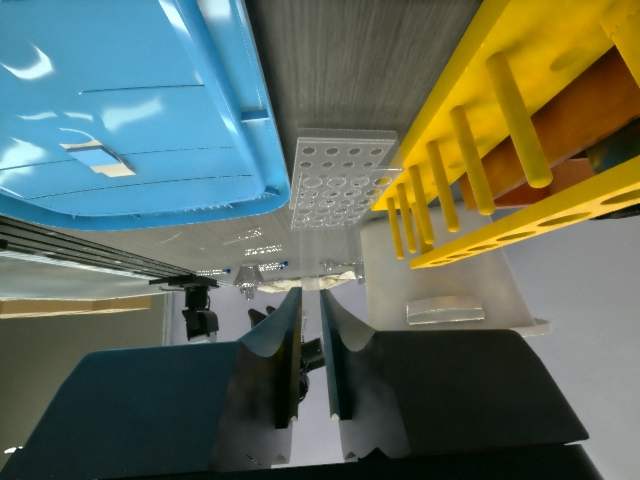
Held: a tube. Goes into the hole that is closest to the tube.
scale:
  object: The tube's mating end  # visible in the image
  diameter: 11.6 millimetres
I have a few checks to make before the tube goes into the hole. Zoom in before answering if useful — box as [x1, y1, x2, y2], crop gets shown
[240, 170, 370, 300]
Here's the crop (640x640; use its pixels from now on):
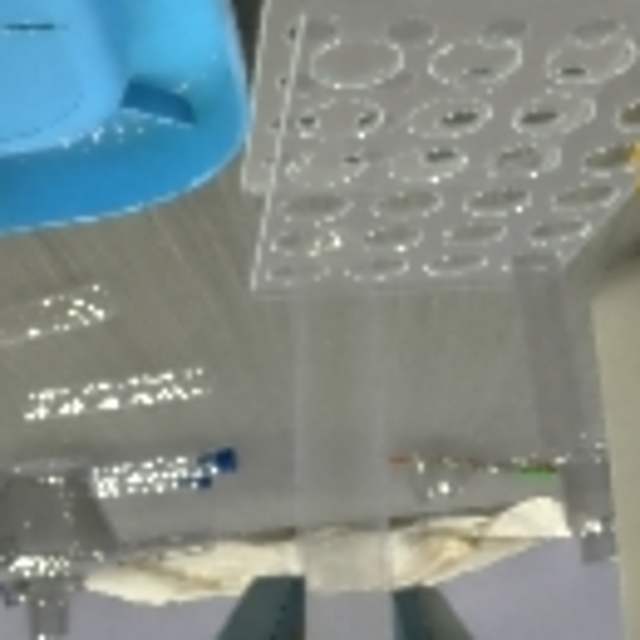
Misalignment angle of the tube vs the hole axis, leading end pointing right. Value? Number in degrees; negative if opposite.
3
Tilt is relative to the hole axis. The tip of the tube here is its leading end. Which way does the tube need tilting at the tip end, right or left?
Left
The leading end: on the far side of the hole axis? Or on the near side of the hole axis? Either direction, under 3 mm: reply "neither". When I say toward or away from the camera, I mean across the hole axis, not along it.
neither
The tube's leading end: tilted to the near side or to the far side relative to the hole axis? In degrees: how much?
far side, 10°
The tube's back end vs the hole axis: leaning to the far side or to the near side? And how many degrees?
near side, 10°
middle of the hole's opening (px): (357, 65)
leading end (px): (332, 230)
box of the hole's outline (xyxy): [312, 42, 402, 87]
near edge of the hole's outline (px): (355, 41)
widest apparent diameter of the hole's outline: 91 px
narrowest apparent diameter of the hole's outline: 44 px
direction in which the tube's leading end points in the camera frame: [-0.05, -0.90, 0.43]
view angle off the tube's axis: 59°
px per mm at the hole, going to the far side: 3.3
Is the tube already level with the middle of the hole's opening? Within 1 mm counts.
no
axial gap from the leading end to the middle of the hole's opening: 25.9 mm
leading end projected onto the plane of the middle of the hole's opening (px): (316, 70)
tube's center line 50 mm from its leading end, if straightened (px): (369, 579)
